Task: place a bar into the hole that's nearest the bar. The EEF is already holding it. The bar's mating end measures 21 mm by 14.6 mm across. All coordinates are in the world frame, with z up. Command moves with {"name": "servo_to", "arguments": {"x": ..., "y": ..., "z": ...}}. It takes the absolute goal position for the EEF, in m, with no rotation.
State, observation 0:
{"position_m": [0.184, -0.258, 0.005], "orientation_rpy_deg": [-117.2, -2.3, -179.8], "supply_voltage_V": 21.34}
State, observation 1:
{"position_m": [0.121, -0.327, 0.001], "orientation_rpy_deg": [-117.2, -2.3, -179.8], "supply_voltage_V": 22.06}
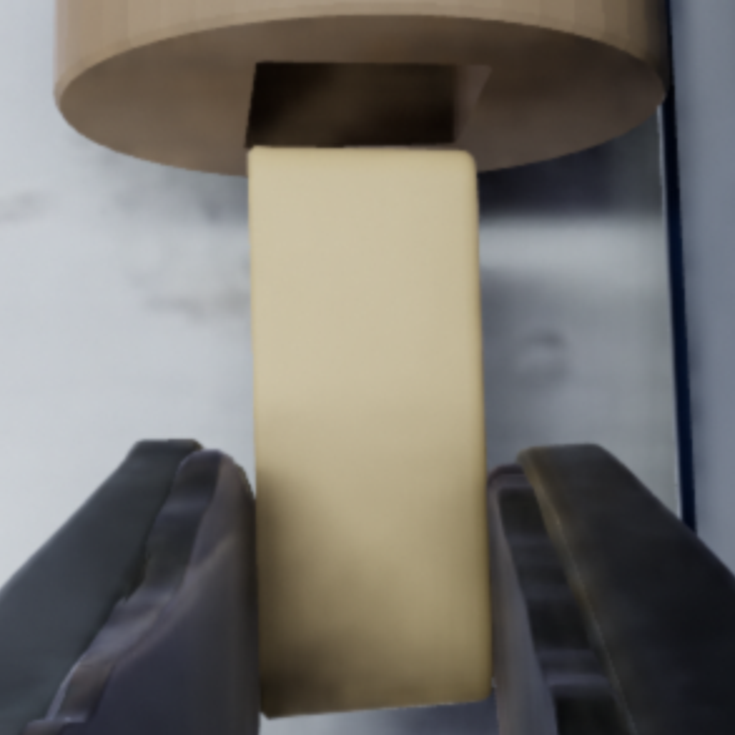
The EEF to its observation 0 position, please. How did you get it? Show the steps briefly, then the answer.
Now at [0.121, -0.327, 0.001]
Move by [0.063, 0.069, 0.004]
x: 0.121 + 0.063 = 0.184
y: -0.327 + 0.069 = -0.258
z: 0.001 + 0.004 = 0.005
Answer: {"name": "servo_to", "arguments": {"x": 0.184, "y": -0.258, "z": 0.005}}
